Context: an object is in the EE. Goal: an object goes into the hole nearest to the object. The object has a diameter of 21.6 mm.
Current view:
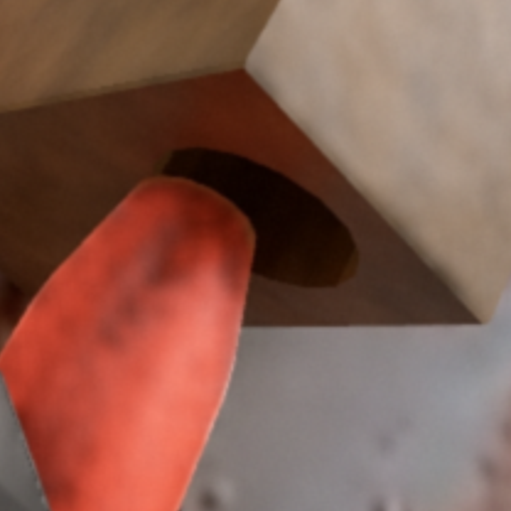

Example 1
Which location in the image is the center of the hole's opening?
(254,220)

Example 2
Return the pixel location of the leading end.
(194,218)

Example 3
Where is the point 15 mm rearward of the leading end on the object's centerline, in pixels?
(134,337)

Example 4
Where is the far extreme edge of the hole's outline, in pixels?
(229,262)

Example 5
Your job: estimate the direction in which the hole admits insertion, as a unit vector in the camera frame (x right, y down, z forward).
[0.41, -0.74, 0.53]

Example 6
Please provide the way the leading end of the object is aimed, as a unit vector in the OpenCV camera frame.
[0.36, -0.72, 0.59]

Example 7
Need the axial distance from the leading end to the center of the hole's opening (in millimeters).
4.1

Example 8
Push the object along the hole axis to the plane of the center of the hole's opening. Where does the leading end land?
(211,188)

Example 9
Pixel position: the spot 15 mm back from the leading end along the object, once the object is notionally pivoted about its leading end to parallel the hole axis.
(127,338)

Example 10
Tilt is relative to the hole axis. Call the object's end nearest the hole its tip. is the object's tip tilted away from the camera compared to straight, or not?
yes

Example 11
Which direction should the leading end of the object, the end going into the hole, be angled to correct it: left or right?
right

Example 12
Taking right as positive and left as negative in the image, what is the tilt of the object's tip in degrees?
-2.1°

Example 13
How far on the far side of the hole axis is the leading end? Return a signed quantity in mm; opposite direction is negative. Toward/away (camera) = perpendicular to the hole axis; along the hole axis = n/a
-1.8

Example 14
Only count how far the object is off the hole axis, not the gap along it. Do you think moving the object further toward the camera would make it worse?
Yes
